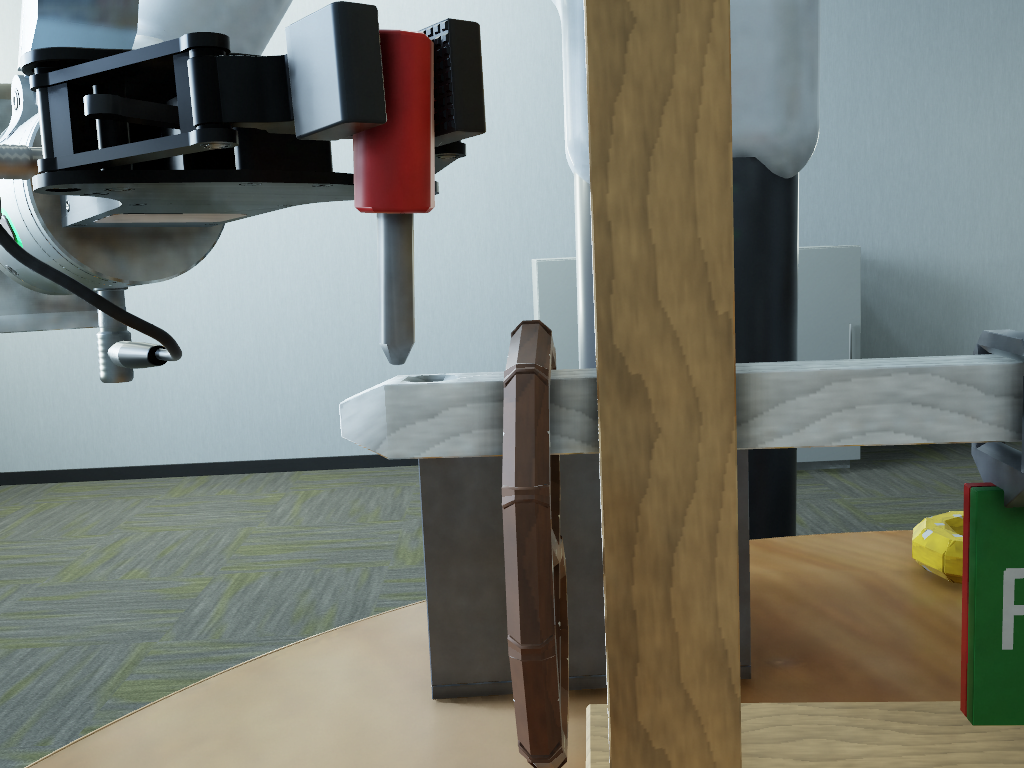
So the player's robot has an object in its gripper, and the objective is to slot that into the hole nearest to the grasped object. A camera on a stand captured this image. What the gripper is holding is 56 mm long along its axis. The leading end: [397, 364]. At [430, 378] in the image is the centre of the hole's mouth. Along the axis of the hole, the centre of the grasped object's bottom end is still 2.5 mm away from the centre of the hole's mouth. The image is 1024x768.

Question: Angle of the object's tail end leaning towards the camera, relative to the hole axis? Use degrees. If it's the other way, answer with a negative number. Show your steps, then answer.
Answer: If it were straight, the object would be seen about 84° from end-on
It's seen about 80° from end-on
Its tail end leans 84 - 80 = 4° closer to the camera, so its leading end points farther from the camera
Answer: 4
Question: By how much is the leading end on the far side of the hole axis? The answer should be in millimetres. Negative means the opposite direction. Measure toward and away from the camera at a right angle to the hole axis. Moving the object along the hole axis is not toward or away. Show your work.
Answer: Leading end at [397, 364], hole at [430, 378]
Gap along the axis ≈ 2.5 mm
Pushed straight in, it lands at [398, 378]
Its miss has a component of 2.2 px farther from the camera
Scale that way ≈ 0.69 px/mm
Offset = 2.2 / 0.69 = 3.2 mm
Answer: 3.2
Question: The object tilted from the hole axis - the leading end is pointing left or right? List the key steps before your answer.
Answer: Leading end at [397, 364]
50 mm back along its center line: [393, 71]
If it were straight, that would be at [379, 74]
The difference has a component of 13.7 px right
At about 5.92 px/mm, that's 13.7 / 5.92 = 2.3 mm
Its tail end leans asin(2.3 / 50) = 3° that way, so its leading end points left
Answer: Left
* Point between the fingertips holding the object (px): [412, 69]
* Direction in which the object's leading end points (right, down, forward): [-0.01, 0.98, 0.19]
